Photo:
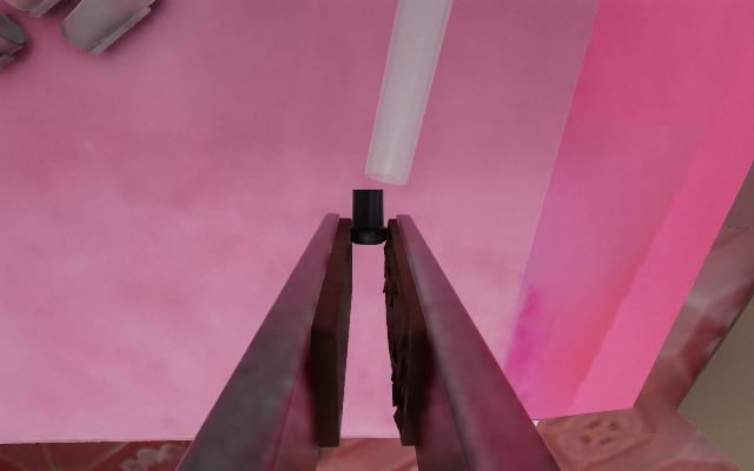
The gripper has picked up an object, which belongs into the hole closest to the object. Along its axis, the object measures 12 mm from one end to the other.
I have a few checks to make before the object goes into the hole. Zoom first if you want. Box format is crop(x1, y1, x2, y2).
crop(310, 150, 430, 270)
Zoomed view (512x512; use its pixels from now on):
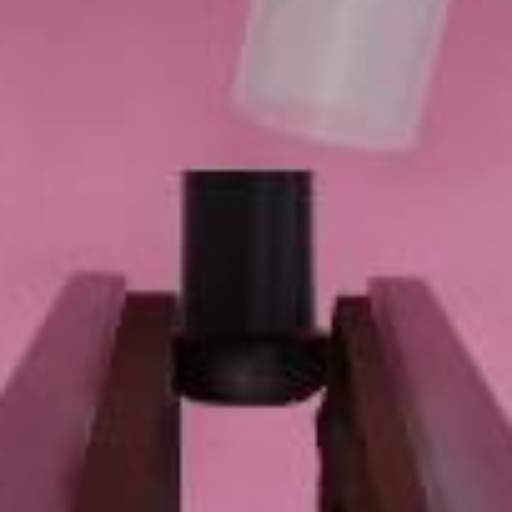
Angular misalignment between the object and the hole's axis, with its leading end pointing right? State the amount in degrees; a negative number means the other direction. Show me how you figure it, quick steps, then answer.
Leading end at (247, 169)
10 mm back along its center line: (248, 359)
If it were straight, that would be at (211, 343)
The difference has a component of 39.5 px right
At about 18.46 px/mm, that's 39.5 / 18.46 = 2.1 mm
Its back end leans asin(2.1 / 10) = 12° that way, so its leading end points left
Final answer: -12
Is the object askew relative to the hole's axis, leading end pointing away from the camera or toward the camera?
away
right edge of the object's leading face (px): (315, 169)
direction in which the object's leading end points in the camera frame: [0.00, -0.99, -0.15]
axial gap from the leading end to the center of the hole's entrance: 3.3 mm
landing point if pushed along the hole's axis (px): (259, 109)
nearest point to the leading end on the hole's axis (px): (309, 181)
